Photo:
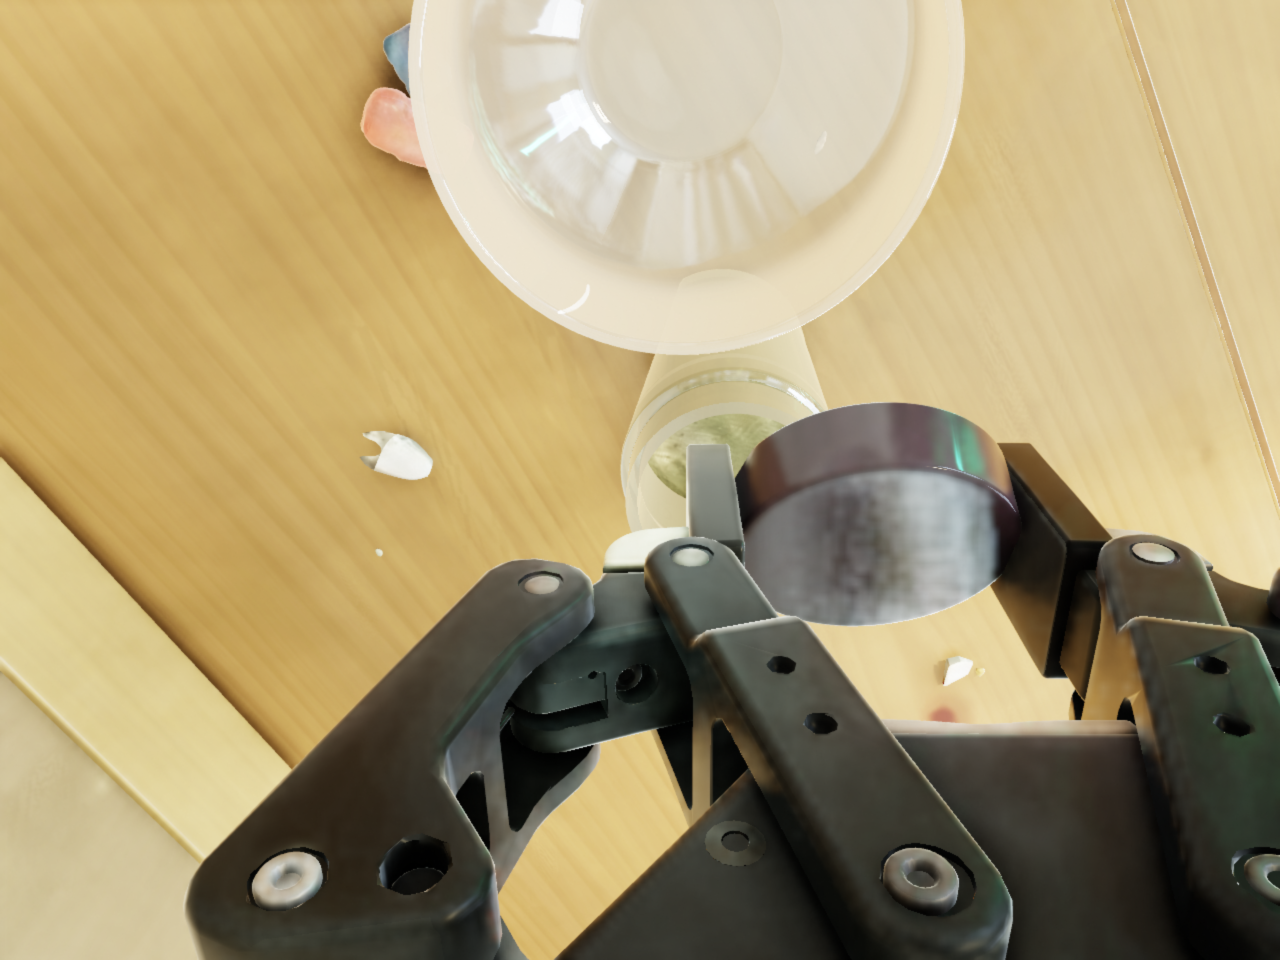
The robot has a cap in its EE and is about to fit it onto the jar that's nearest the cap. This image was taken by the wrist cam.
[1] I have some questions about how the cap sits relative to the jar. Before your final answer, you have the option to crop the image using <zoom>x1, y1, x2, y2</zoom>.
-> <zoom>570, 90, 1280, 800</zoom>
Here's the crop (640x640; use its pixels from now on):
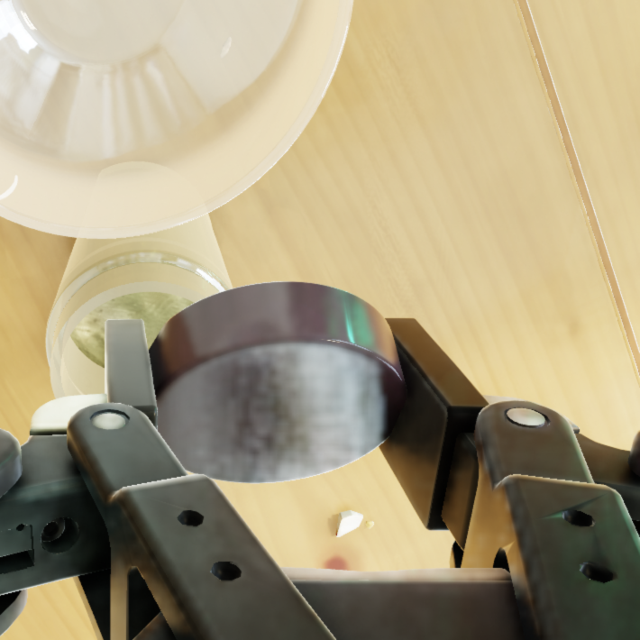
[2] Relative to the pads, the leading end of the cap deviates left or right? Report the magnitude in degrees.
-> Left, 1 deg
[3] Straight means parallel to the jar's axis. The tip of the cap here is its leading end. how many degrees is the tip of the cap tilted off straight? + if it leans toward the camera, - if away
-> +25°
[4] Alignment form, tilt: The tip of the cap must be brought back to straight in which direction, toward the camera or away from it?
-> The tip must be brought back 25° away from the camera.
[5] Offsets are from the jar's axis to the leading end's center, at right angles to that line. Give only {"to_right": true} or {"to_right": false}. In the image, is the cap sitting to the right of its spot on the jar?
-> {"to_right": true}
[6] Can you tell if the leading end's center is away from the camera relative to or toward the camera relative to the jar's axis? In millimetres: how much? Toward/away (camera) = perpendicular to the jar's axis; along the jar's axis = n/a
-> Toward, 3 mm
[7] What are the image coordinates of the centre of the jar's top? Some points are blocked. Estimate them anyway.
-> [147, 372]
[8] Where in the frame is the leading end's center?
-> [264, 364]
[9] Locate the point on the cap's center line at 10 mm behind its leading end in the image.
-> [271, 410]
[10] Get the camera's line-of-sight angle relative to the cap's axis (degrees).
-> 53 deg
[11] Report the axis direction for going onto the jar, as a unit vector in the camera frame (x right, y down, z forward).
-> [0.05, -0.44, 0.90]
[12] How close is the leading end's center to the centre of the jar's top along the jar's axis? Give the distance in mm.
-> 12 mm
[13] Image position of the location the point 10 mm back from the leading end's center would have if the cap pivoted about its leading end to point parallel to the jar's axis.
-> [273, 391]
